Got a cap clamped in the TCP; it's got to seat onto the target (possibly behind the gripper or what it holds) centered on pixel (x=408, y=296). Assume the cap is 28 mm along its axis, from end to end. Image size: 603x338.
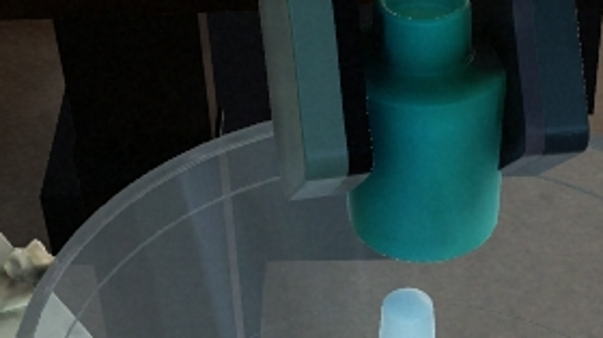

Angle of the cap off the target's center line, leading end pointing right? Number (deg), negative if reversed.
1
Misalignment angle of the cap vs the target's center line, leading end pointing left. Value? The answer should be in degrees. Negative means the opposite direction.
-1
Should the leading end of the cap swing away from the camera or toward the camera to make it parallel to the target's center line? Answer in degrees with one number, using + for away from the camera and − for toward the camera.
5
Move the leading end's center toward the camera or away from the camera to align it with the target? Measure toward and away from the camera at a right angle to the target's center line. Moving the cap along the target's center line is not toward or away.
toward
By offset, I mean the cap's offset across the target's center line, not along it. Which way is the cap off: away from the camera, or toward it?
away
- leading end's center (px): [422, 217]
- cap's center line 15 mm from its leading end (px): [422, 103]
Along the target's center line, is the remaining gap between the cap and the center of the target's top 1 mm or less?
no
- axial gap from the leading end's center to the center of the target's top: 11.7 mm
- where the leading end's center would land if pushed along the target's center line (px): [420, 292]
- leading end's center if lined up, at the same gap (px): [409, 221]
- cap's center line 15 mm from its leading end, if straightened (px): [425, 110]
